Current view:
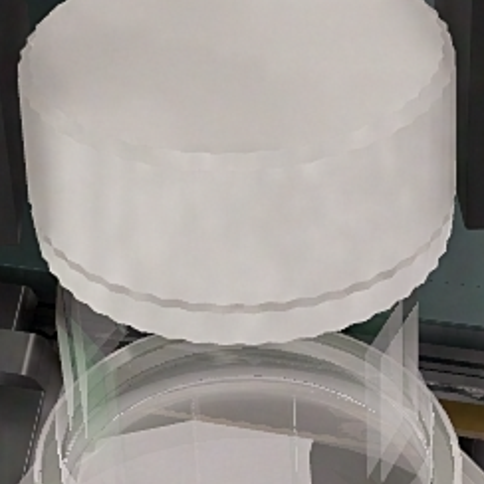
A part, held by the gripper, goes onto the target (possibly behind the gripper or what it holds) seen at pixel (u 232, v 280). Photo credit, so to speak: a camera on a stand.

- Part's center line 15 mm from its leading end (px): (233, 76)
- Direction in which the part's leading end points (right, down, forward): [0.11, 0.87, 0.48]
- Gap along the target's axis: 3 mm
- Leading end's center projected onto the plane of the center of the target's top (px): (242, 242)
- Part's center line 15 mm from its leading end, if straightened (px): (232, 78)
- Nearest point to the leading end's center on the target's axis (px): (230, 252)
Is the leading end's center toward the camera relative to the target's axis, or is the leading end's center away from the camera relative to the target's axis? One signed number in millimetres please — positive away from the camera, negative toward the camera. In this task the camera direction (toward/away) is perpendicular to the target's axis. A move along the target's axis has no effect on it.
6
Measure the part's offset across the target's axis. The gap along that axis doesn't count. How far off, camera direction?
6 mm too far from the camera.
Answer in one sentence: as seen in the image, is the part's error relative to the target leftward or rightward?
Its error is rightward.
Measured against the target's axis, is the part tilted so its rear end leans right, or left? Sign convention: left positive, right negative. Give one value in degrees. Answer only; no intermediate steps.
-1
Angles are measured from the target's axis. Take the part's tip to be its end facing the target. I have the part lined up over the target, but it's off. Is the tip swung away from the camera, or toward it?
Toward the camera.
